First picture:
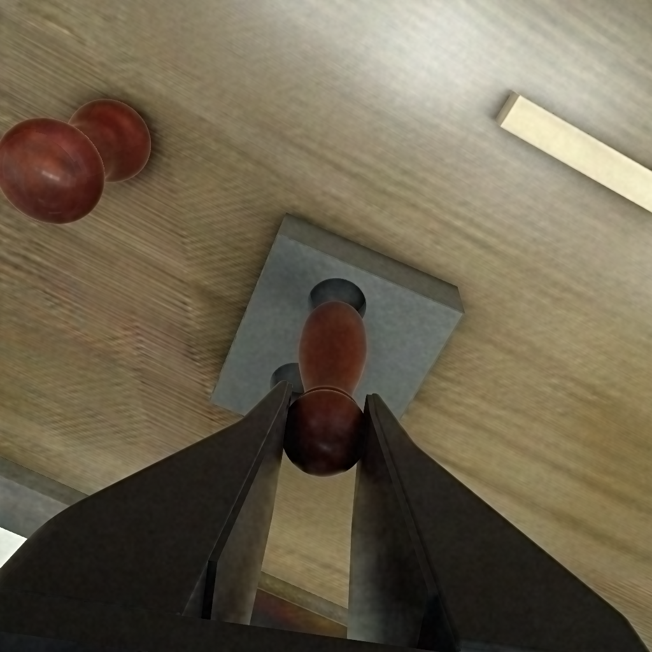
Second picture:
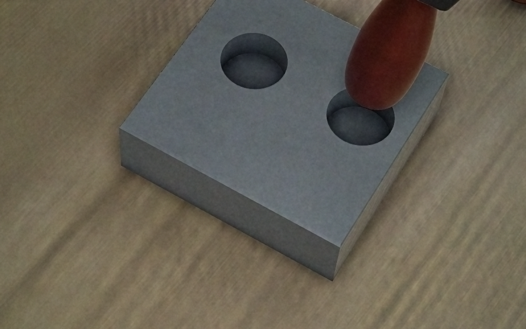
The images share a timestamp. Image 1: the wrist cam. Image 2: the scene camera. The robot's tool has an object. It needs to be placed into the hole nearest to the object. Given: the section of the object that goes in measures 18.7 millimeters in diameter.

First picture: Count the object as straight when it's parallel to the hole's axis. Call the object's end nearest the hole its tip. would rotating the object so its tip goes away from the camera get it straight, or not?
no
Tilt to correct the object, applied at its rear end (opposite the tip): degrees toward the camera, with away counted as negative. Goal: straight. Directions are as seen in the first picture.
-7.5°
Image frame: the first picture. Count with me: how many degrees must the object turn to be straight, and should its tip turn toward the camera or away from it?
7.5 degrees, toward the camera.
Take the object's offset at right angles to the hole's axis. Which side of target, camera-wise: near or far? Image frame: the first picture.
Near.
